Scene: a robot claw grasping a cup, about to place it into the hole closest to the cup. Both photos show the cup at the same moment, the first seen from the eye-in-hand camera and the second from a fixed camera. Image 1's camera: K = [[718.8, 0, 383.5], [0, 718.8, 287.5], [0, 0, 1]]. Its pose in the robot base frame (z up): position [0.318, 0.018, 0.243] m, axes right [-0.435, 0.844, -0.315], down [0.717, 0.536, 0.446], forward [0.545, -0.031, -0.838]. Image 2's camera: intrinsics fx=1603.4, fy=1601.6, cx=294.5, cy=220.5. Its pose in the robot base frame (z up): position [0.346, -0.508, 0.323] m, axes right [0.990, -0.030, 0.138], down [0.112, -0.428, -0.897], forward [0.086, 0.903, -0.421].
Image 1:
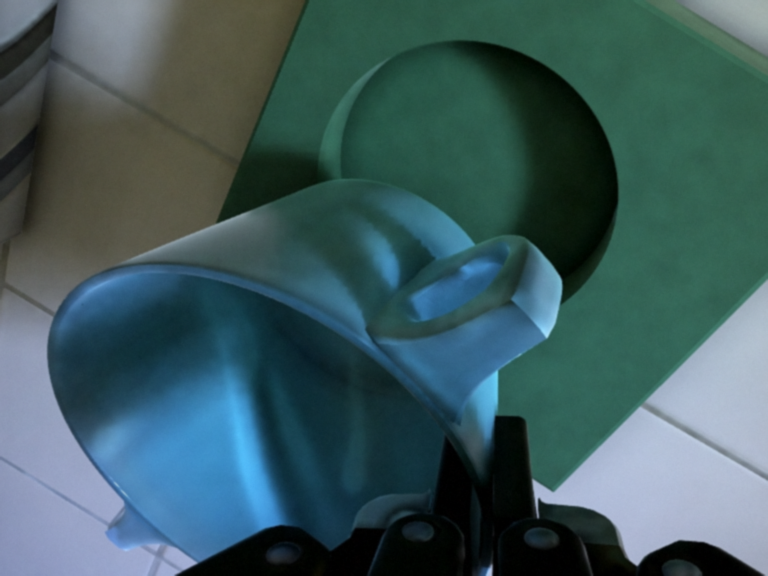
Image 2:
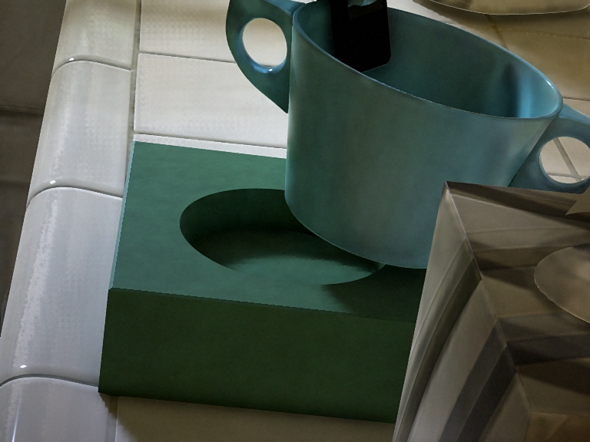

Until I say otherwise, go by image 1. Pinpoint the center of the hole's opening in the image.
(458, 198)

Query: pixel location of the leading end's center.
(377, 288)

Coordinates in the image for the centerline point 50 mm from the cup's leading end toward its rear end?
(289, 419)

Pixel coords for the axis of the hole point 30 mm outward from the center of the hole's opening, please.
(427, 244)

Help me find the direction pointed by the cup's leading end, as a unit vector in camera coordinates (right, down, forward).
[0.37, -0.56, 0.74]

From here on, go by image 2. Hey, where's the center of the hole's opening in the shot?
(285, 233)

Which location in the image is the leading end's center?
(371, 223)

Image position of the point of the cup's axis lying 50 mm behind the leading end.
(416, 97)

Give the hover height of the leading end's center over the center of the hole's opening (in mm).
10.5 mm

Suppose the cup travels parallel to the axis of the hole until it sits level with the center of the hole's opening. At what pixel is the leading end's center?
(367, 249)

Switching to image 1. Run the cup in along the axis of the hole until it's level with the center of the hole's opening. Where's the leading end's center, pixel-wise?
(389, 271)

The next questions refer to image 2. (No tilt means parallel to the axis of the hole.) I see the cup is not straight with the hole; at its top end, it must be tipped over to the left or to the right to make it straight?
It must be tipped to the left.

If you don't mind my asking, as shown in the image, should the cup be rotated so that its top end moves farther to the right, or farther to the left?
Its top end should move 9° farther to the left.

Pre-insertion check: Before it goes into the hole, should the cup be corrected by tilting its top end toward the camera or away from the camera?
Its top end should be tilted 2° toward the camera.

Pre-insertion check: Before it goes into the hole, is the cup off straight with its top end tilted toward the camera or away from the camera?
Its top end is tilted 2° away from the camera.

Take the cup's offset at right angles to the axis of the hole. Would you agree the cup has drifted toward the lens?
Yes

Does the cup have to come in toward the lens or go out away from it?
out
